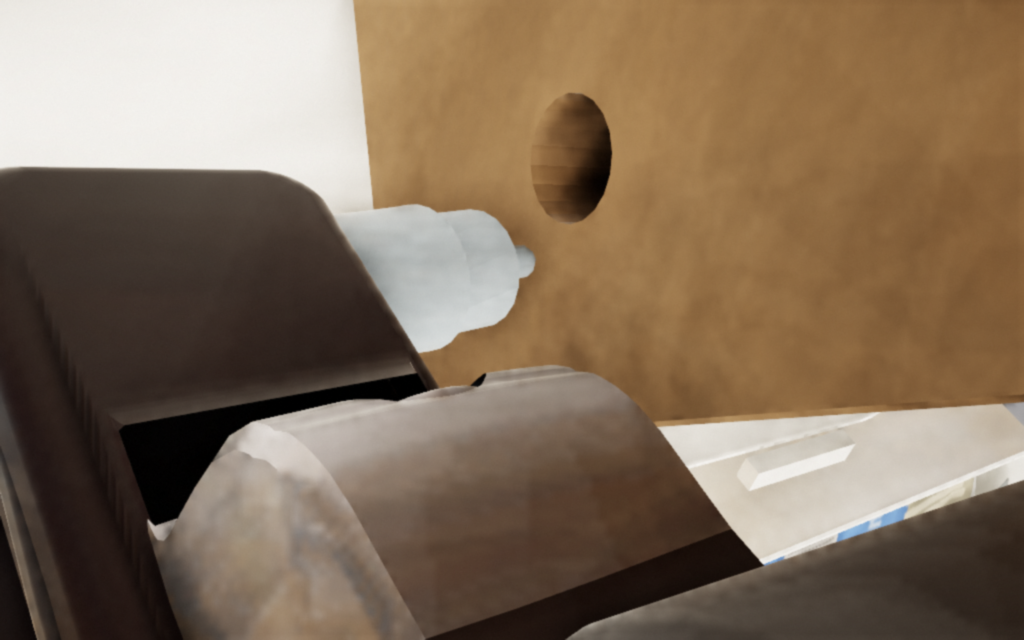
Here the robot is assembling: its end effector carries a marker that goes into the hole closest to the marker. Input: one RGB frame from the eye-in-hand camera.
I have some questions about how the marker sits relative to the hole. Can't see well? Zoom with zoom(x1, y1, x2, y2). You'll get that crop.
zoom(230, 50, 740, 560)
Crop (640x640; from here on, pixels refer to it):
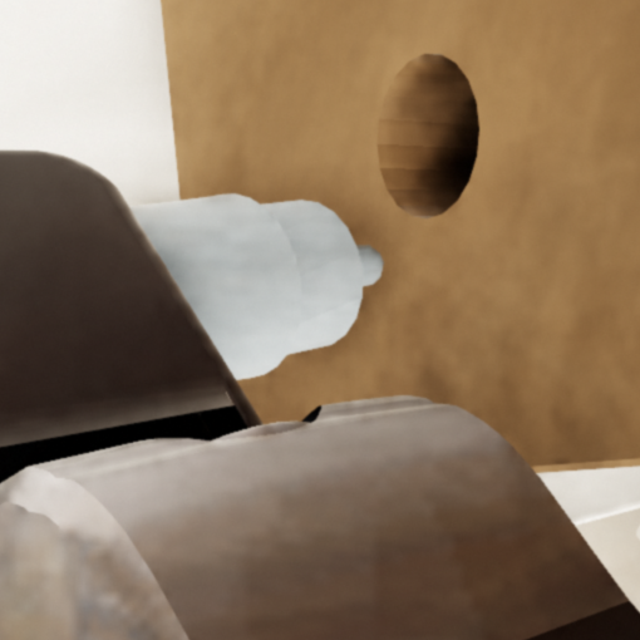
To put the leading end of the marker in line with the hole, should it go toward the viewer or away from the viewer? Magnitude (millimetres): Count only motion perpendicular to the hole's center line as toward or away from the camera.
toward, 2.2 mm
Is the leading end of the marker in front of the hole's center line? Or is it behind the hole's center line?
behind
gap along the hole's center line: 2.2 mm
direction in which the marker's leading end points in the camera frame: [0.68, -0.15, 0.72]
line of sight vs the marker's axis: 43 degrees
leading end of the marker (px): (376, 263)
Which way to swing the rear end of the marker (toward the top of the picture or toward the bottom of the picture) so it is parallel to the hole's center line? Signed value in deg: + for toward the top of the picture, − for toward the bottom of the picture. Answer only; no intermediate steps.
5
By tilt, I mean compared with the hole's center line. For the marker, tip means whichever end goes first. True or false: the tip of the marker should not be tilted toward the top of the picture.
True
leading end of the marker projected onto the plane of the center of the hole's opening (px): (402, 262)
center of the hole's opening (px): (425, 136)
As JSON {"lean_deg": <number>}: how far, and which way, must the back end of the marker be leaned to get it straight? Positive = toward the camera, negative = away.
{"lean_deg": -12}
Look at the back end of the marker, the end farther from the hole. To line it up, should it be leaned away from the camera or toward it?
Away
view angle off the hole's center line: 52 degrees
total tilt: 13 degrees
